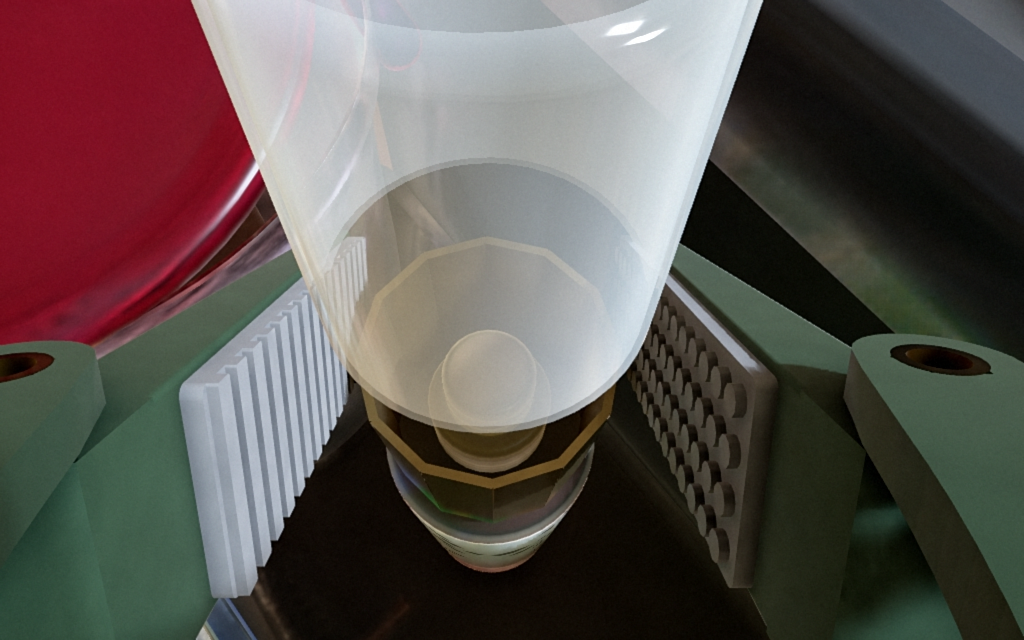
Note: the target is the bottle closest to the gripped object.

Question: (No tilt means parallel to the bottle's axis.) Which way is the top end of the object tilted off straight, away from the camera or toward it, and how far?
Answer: Away from the camera, 8 degrees
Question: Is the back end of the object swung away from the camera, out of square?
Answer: Yes
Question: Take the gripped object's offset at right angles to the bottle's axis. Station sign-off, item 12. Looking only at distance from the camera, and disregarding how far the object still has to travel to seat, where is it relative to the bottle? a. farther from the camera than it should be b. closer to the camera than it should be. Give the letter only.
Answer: a
